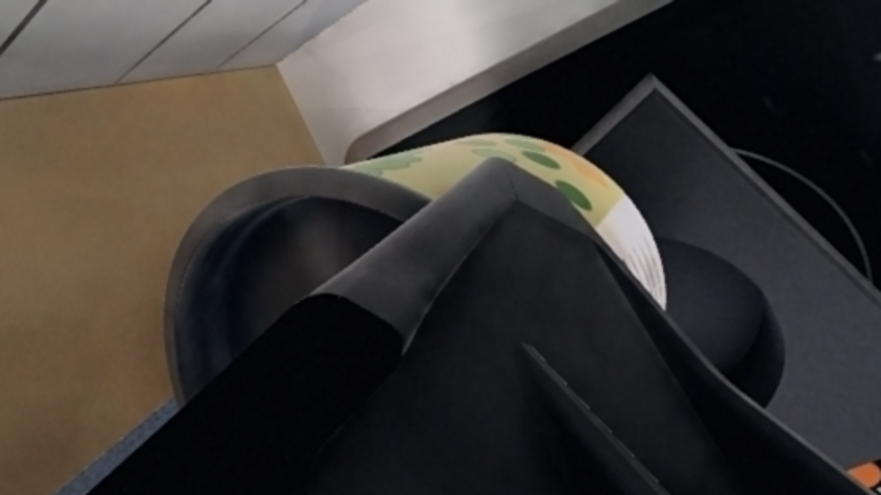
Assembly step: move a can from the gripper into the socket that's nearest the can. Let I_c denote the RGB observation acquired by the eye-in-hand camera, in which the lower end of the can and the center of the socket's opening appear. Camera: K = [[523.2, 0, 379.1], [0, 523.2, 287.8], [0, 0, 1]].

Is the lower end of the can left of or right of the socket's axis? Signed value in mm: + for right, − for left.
-31.4
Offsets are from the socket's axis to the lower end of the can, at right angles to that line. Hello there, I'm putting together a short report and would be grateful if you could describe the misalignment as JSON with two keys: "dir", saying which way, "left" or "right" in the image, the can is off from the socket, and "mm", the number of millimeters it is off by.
{"dir": "left", "mm": 31.4}
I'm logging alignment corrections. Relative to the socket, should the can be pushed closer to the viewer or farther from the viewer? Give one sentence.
It should be pushed farther from the viewer.
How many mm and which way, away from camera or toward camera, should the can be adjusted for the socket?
27.9 mm away from the camera.
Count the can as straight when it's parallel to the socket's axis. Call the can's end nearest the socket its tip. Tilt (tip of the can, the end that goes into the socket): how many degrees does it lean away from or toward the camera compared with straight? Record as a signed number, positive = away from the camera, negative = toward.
4.1°
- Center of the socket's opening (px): [626, 355]
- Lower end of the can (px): [493, 291]
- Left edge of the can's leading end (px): [365, 258]
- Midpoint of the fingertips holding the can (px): [355, 328]
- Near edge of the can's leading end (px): [516, 134]
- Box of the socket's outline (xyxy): [499, 235, 783, 457]
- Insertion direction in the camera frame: [0.39, -0.42, 0.82]
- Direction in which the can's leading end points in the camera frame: [0.53, -0.32, 0.79]
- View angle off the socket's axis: 31.5°
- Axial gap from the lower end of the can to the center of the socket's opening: 32.7 mm
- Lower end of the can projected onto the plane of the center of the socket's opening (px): [520, 237]
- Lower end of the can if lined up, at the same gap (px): [625, 436]
